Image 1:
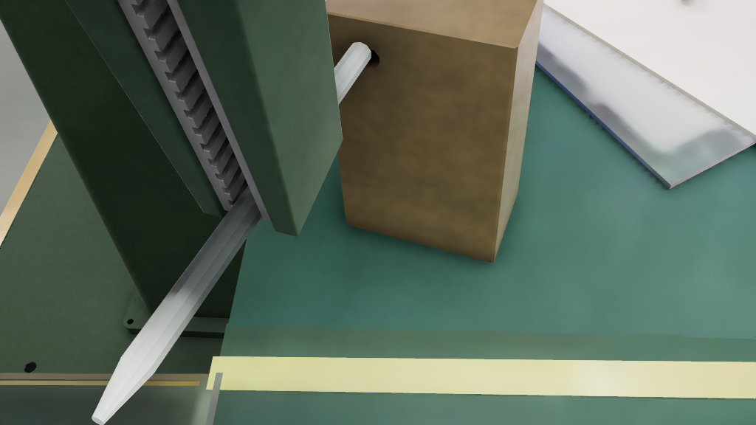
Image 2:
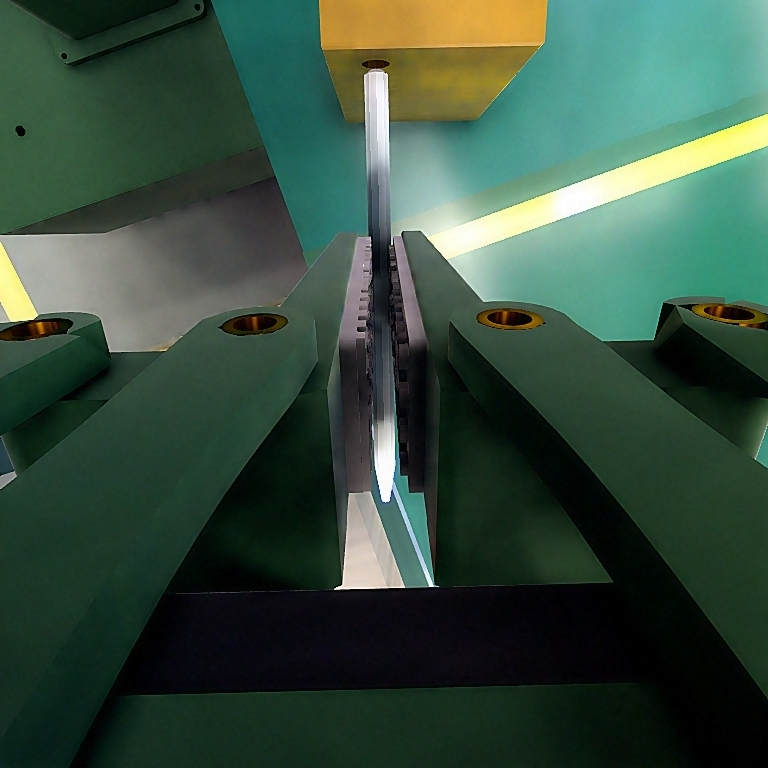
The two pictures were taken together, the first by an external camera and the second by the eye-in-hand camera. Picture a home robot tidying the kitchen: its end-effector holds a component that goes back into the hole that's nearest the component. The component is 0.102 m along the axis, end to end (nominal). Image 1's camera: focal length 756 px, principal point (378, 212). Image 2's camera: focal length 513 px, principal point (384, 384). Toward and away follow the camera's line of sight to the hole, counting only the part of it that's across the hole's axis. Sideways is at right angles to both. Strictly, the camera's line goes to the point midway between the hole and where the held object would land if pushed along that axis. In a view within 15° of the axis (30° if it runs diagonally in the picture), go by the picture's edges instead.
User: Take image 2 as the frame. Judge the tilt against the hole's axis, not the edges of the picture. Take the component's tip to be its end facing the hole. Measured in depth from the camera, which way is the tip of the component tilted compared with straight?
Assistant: Away from the camera
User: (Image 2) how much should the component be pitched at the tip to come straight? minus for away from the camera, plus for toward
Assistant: +5°
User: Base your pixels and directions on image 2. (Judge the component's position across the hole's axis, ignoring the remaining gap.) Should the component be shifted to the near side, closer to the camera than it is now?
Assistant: No
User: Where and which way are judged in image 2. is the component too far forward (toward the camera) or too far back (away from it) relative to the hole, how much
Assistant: too far forward, 4 mm
